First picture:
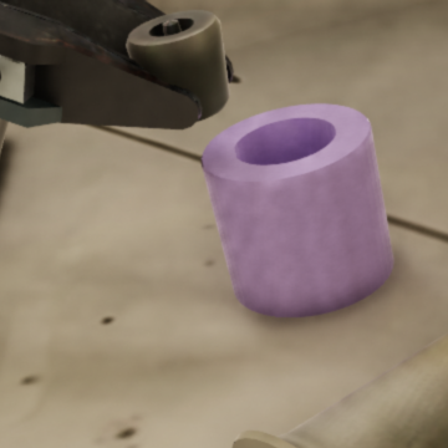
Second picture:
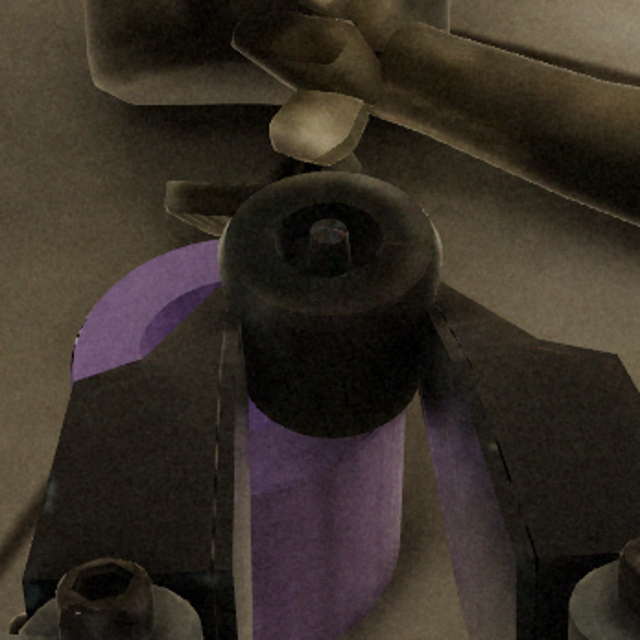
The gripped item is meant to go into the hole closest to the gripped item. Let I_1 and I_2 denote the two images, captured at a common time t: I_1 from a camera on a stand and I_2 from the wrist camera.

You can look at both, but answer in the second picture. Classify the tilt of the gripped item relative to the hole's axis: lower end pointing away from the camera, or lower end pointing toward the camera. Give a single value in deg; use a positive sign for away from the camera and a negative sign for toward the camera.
0

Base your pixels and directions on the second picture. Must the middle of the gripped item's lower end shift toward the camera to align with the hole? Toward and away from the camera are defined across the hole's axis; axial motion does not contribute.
no

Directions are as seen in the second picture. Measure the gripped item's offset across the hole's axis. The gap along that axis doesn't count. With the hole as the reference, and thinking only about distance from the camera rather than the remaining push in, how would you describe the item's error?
Closer to the camera than the target

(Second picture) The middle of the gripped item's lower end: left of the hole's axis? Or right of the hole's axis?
right

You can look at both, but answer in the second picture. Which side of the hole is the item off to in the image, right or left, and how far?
Right, 9.8 mm
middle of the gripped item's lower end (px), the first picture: (191, 108)
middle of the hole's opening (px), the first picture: (284, 140)
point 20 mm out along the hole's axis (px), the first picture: (266, 57)
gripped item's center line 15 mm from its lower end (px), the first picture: (175, 44)
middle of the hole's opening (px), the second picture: (237, 352)
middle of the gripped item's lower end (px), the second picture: (331, 375)
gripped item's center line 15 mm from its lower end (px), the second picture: (329, 269)
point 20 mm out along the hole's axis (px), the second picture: (227, 225)
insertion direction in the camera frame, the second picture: [0.05, 0.74, 0.67]
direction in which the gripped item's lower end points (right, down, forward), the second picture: [0.05, 0.75, 0.66]
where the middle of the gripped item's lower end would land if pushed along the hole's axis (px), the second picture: (332, 458)
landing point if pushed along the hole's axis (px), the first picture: (205, 163)

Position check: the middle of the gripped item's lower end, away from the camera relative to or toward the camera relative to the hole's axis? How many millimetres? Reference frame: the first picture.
toward, 1.8 mm

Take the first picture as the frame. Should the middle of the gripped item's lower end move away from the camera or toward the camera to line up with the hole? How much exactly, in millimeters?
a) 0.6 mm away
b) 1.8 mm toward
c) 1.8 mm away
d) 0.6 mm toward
c
